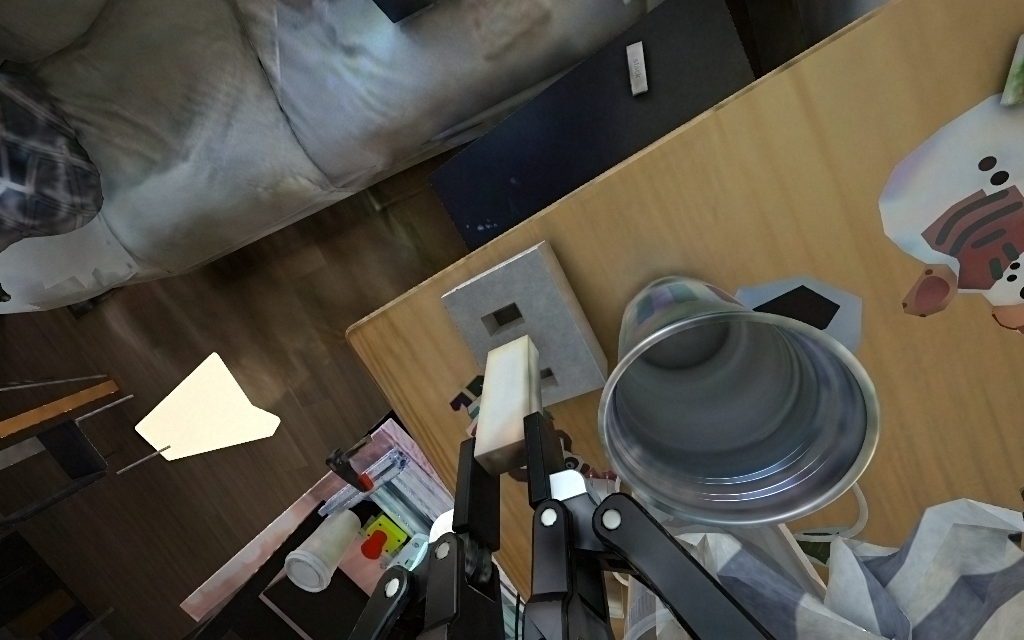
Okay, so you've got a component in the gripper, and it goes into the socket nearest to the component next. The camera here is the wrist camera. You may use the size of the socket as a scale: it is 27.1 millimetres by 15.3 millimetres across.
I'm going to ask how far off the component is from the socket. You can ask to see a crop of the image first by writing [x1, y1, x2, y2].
[320, 230, 580, 490]
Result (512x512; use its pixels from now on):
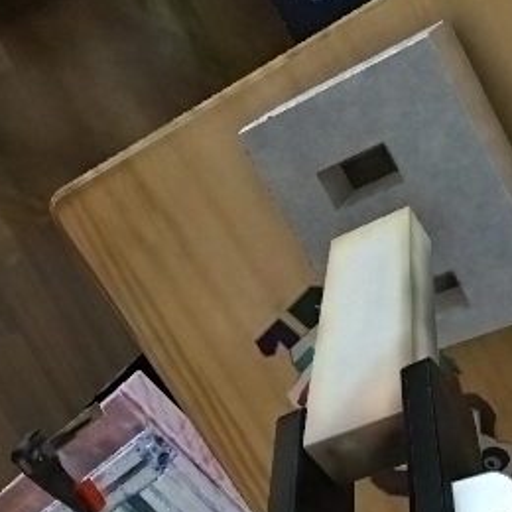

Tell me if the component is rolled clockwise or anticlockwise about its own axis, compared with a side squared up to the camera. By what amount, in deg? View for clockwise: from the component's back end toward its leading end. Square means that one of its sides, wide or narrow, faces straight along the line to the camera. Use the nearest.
anticlockwise, 30 degrees

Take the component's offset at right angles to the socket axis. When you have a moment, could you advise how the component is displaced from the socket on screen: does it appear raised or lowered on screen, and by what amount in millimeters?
Lowered, 8.2 mm

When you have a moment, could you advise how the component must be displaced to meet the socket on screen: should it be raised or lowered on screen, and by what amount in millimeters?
Raised, 8.2 mm

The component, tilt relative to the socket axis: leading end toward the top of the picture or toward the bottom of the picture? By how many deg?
up, 10 degrees

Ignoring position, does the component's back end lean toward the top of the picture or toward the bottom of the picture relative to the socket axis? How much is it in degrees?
down, 10 degrees

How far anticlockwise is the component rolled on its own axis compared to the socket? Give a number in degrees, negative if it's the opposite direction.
-2

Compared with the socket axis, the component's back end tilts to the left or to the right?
right

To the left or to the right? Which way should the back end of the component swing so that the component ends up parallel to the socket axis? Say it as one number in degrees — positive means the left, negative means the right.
+12
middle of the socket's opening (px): (359, 177)
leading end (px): (380, 240)
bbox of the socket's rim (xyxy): [315, 141, 405, 211]
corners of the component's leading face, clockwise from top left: (330, 239), (409, 204), (431, 241), (354, 274)
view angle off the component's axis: 34 degrees
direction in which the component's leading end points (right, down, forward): [0.03, -0.49, 0.87]
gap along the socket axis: 29.8 mm
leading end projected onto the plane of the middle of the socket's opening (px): (402, 204)
